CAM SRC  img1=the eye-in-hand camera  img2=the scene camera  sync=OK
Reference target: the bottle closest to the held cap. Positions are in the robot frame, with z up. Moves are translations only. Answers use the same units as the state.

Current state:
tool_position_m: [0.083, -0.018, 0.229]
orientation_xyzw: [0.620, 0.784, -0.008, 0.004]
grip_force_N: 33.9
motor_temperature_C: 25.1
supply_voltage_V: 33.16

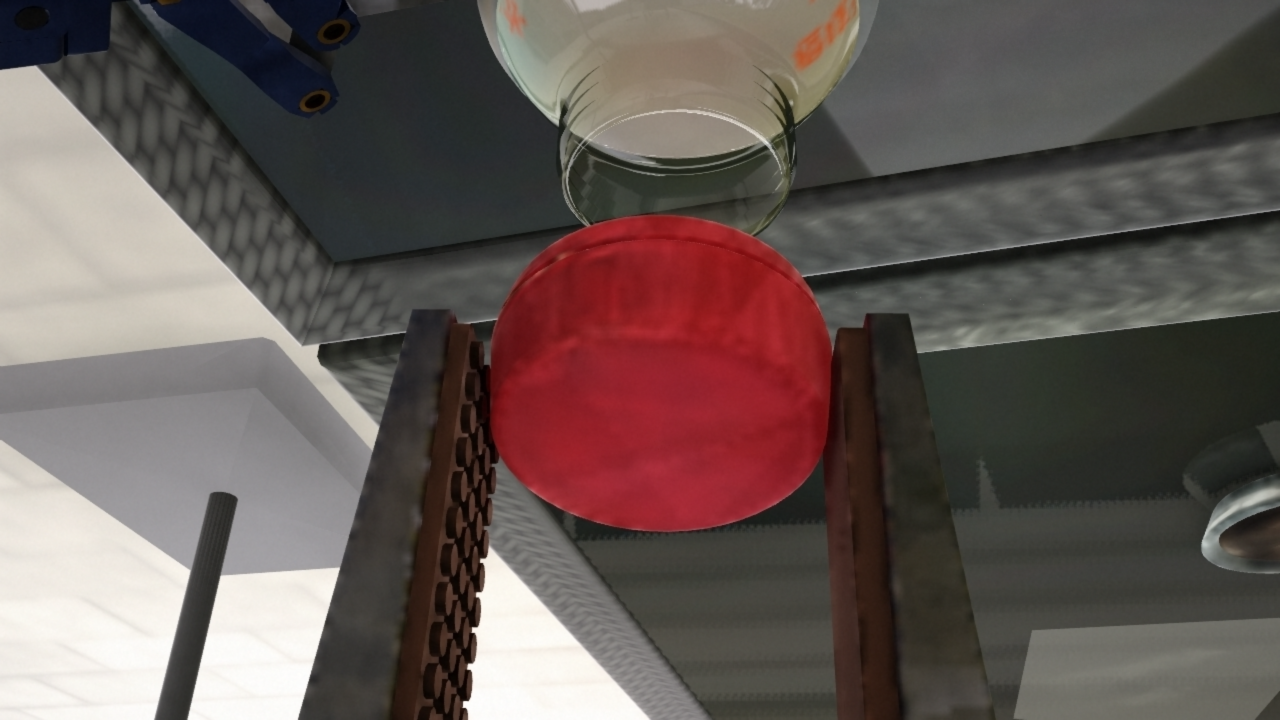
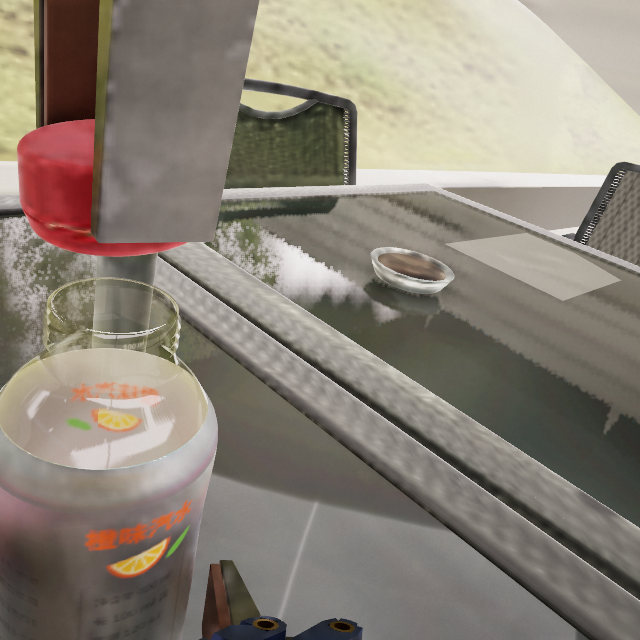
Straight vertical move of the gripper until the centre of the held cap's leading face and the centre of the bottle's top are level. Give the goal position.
[0.083, -0.018, 0.207]
